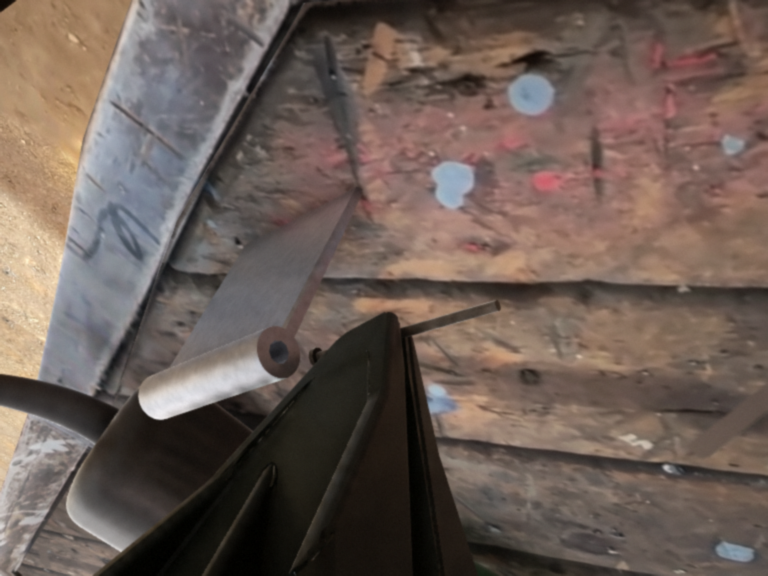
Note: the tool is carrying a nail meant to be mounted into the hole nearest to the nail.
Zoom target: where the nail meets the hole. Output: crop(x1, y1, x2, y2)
crop(220, 220, 450, 450)
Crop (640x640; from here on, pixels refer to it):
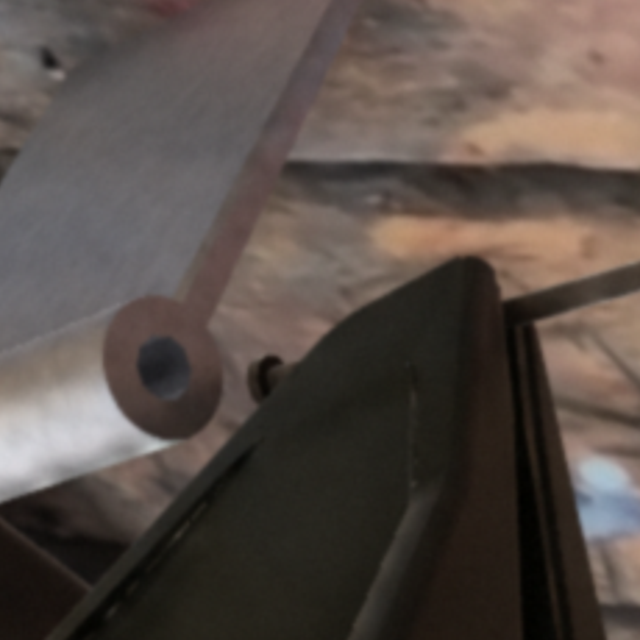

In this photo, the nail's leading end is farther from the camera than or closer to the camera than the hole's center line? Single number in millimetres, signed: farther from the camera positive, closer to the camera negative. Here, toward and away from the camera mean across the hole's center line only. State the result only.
4.9

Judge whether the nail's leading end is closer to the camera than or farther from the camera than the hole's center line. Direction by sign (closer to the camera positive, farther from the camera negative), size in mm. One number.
-4.9

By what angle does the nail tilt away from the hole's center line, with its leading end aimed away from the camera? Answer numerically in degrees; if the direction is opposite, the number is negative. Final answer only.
-10

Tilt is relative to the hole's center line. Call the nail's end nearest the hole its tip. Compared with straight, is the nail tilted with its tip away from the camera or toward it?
It's tilted with its tip toward the camera.

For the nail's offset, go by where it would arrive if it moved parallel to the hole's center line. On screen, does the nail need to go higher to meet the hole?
Yes

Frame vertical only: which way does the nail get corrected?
Toward the top

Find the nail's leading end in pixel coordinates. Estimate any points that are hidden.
(264, 384)

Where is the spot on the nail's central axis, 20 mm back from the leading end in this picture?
(490, 319)

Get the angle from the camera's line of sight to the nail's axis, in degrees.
52

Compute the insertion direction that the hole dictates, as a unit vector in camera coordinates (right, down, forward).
[-0.68, 0.28, 0.68]

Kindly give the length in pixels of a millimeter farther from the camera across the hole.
10.9

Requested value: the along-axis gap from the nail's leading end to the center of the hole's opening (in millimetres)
4.0

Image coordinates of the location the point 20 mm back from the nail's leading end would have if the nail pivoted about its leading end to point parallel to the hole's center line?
(454, 317)

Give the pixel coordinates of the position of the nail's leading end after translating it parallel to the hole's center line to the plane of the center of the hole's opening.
(230, 396)
